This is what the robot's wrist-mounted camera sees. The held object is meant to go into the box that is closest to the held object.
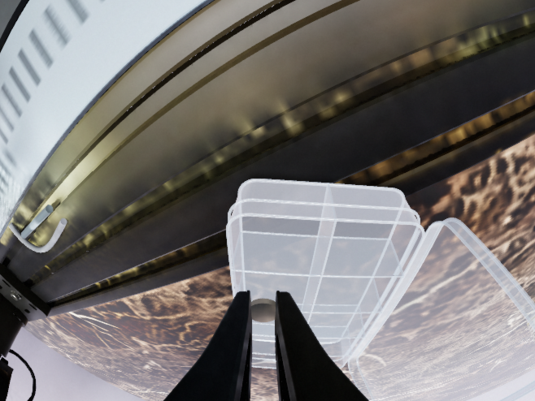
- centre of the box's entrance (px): (272, 324)
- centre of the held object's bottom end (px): (263, 306)
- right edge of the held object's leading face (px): (279, 306)
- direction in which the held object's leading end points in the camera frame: [0.00, -0.46, 0.89]
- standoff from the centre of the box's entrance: 2.1 mm
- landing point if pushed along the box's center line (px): (263, 301)
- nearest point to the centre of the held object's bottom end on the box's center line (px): (271, 328)
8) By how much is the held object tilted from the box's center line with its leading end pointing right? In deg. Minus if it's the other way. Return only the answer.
-4
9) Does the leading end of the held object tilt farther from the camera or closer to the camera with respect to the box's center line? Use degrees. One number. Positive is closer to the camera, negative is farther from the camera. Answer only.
-8
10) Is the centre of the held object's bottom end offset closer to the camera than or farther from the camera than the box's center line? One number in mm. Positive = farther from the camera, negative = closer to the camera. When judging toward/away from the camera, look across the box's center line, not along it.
-18.7
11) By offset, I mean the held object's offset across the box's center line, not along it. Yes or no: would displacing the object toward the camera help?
No
